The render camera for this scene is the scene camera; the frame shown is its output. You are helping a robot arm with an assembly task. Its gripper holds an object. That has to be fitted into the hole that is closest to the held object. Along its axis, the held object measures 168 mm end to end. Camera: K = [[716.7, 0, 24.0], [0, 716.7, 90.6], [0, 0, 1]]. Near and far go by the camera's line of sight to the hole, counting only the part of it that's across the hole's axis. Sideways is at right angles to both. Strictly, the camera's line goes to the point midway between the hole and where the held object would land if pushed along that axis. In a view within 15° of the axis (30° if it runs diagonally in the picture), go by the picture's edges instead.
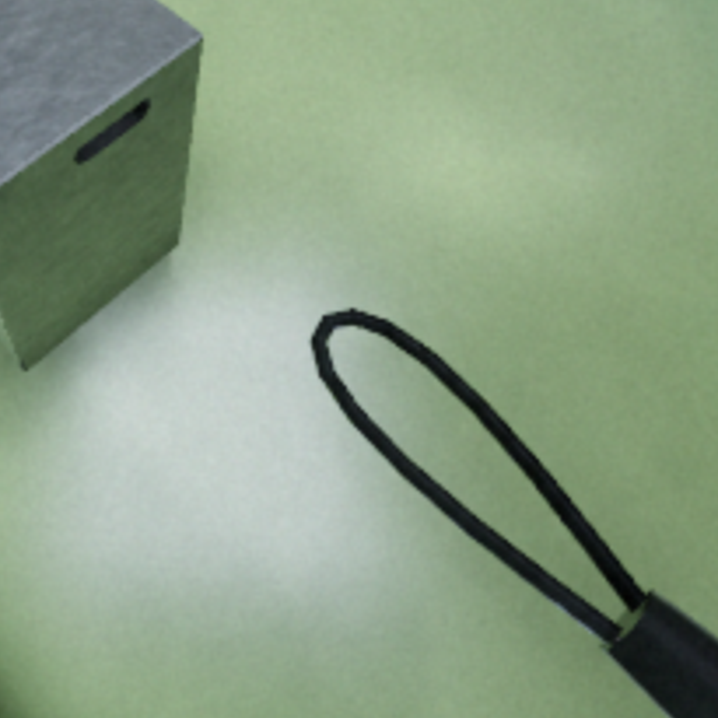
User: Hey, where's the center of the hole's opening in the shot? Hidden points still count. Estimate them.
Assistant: (113, 132)
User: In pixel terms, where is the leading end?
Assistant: (321, 316)
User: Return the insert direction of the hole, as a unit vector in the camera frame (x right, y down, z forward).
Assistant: [-0.60, -0.59, 0.54]
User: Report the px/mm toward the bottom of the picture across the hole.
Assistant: 8.8
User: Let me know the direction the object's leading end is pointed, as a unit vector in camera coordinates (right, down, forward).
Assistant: [-0.50, -0.55, 0.67]
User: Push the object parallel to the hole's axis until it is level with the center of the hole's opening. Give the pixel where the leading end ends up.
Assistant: (105, 118)
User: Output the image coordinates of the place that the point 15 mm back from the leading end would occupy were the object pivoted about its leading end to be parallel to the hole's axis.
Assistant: (484, 465)
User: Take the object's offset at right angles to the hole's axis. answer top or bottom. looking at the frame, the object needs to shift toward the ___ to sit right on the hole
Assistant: bottom
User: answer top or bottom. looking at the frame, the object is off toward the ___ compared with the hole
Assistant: top
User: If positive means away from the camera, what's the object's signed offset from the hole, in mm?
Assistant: -4.0 mm
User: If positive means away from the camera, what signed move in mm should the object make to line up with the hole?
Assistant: +4.0 mm
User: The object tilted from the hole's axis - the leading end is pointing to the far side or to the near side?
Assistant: Far side
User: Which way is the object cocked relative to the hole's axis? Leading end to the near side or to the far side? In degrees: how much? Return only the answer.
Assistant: 9 degrees to the far side
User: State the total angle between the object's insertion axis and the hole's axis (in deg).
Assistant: 10
